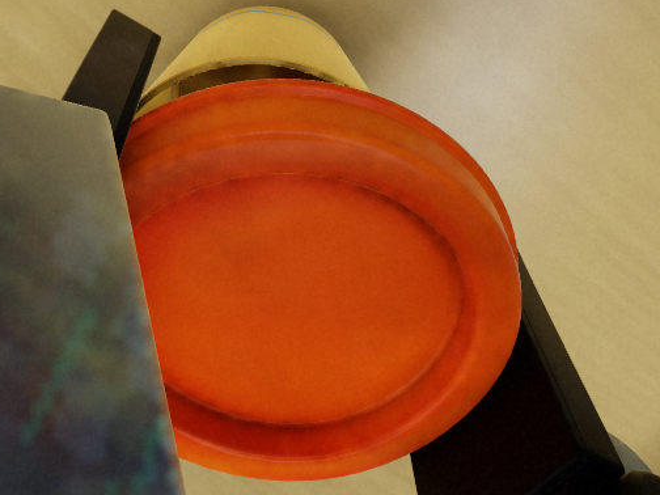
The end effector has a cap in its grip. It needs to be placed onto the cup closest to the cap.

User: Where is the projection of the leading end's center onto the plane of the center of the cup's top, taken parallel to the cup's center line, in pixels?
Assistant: (275, 220)
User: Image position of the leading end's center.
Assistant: (283, 283)
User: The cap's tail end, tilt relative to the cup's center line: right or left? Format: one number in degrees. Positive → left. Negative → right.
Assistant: 3
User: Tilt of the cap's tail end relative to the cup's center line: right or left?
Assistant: left
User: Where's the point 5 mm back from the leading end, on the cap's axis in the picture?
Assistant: (285, 316)
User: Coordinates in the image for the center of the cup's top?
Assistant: (260, 221)
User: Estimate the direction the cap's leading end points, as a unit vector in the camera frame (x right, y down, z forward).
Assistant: [-0.02, -0.50, 0.86]
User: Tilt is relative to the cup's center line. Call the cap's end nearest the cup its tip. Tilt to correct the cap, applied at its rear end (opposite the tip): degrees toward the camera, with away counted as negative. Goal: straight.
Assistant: 12°
